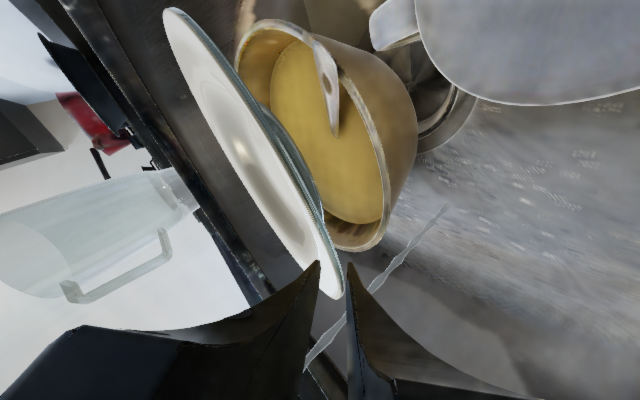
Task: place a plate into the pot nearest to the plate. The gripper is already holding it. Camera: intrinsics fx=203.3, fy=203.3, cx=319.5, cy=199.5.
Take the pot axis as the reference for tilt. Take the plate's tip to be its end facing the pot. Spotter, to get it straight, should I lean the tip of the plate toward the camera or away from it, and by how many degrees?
Away from the camera, 7°
